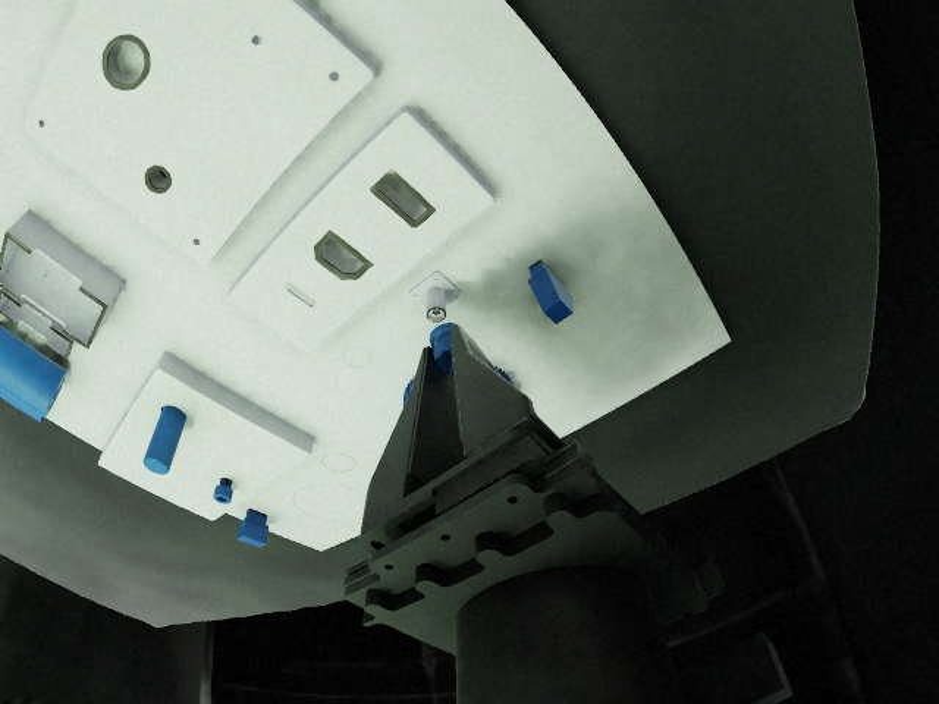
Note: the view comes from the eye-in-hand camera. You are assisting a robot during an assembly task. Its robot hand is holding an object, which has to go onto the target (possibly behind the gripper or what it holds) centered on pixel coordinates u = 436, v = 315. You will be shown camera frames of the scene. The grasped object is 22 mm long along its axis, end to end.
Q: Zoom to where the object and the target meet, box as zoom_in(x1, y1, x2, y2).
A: zoom_in(390, 250, 540, 400)
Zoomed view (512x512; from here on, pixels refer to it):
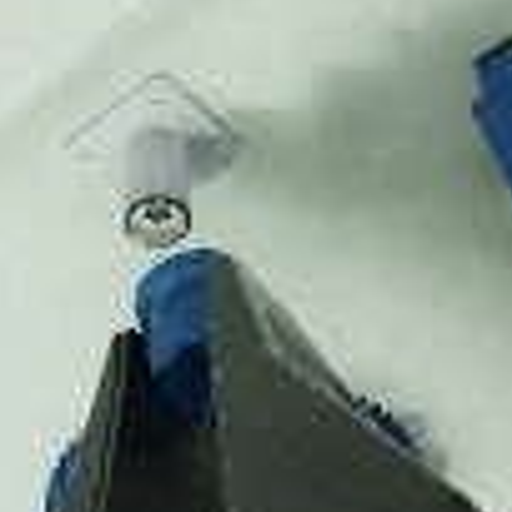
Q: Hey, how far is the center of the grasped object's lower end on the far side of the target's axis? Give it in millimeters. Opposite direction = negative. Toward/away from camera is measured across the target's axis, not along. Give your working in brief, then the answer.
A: Leading end at [193, 294], target at [157, 224]
Gap along the axis ≈ 11.2 mm
Pushed straight on, it lands at [190, 234]
Its miss has a component of 11.6 px away from the camera
Scale that way ≈ 6.09 px/mm
Offset = 11.6 / 6.09 = 1.9 mm
Final answer: 1.9
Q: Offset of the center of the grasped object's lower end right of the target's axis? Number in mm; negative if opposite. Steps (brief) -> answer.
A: Leading end at [193, 294], target at [157, 224]
Gap along the axis ≈ 11.2 mm
Pushed straight on, it lands at [190, 234]
Its miss has a component of 32.2 px right
Scale that way ≈ 8.05 px/mm
Offset = 32.2 / 8.05 = 4.0 mm
Final answer: 4.0
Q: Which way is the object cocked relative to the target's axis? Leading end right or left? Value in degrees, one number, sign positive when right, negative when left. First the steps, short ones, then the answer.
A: Leading end at [193, 294]
10 mm back along its center line: [208, 348]
If it were straight, that would be at [197, 352]
The difference has a component of 11.0 px right
At about 8.68 px/mm, that's 11.0 / 8.68 = 1.3 mm
Its back end leans asin(1.3 / 10) = 7° that way, so its leading end points left
Final answer: -7
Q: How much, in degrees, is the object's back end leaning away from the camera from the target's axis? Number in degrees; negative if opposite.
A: -3
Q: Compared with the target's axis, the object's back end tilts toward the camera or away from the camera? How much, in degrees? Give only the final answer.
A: toward, 3°
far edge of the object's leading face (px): [195, 339]
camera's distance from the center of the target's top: 20.6 cm
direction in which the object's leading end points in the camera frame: [-0.20, -0.65, 0.73]
